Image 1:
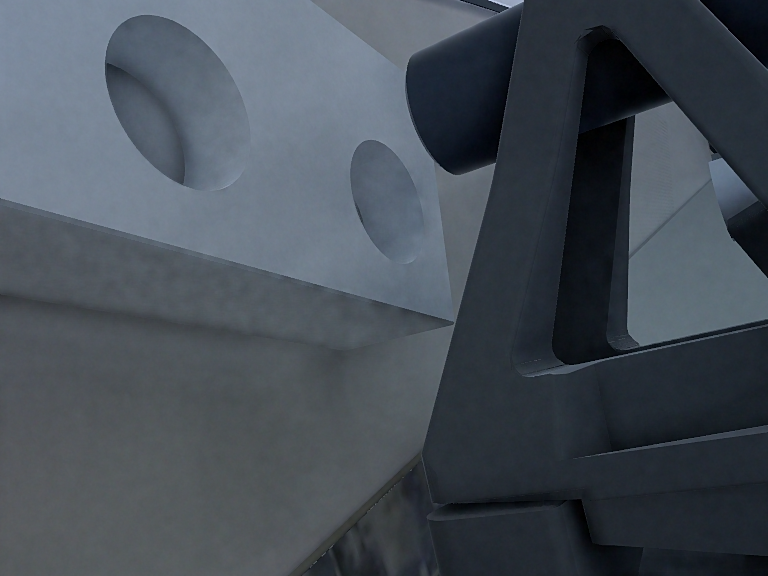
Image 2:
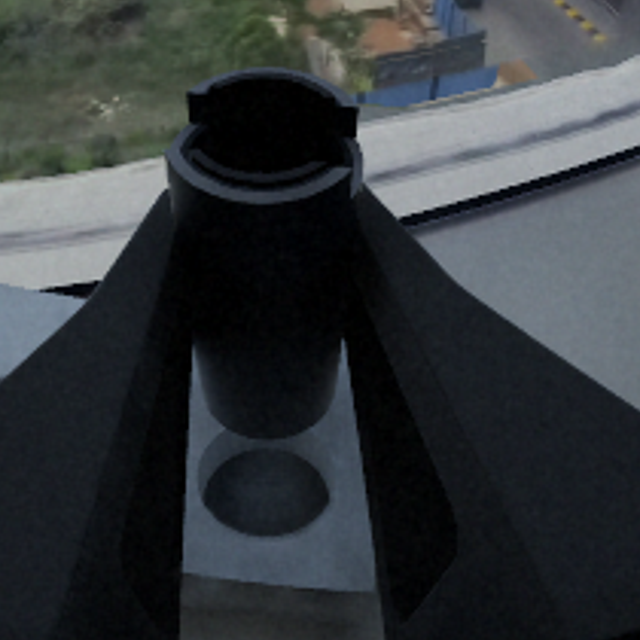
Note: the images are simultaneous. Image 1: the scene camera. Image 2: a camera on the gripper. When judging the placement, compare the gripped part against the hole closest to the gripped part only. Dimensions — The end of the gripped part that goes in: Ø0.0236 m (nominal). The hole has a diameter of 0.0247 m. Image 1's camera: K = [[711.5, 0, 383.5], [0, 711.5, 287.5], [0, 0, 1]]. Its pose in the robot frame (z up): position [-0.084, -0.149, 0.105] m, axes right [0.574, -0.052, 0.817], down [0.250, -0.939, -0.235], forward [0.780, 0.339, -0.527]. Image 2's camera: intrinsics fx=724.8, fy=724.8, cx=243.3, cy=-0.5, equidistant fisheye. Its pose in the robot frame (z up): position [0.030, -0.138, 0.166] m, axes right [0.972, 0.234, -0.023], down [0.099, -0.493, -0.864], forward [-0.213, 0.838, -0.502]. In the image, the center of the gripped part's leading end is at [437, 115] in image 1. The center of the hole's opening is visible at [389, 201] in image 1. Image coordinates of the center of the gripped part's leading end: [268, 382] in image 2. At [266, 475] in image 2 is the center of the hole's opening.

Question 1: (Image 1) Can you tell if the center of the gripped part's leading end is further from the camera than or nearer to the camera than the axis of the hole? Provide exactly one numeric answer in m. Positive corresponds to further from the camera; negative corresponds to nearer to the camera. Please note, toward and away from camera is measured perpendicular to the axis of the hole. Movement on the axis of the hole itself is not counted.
0.005
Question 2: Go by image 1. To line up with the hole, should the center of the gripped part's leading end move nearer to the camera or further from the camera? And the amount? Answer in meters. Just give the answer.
nearer, 0.005 m
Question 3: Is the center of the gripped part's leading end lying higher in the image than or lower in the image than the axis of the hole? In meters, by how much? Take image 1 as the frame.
higher, 0.012 m
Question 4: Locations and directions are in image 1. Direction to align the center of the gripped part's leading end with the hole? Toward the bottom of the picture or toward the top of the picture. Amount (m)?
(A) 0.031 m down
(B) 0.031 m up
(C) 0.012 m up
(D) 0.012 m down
D
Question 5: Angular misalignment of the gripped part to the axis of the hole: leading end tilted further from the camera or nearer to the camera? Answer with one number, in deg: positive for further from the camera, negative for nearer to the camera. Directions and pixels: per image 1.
1
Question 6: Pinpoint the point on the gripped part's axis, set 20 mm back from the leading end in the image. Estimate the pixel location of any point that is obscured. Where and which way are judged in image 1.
[538, 74]
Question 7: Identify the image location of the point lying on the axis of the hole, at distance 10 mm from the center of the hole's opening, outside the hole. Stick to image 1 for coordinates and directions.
[434, 185]
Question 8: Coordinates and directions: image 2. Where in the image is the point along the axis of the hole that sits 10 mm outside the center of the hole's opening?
[266, 454]
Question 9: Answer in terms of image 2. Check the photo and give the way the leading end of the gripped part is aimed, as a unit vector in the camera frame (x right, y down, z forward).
[0.03, 0.85, 0.52]
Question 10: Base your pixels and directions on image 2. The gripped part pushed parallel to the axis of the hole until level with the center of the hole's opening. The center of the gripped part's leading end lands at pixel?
[268, 415]
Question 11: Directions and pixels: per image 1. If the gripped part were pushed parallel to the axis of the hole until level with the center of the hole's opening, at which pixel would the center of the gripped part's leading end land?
[379, 139]
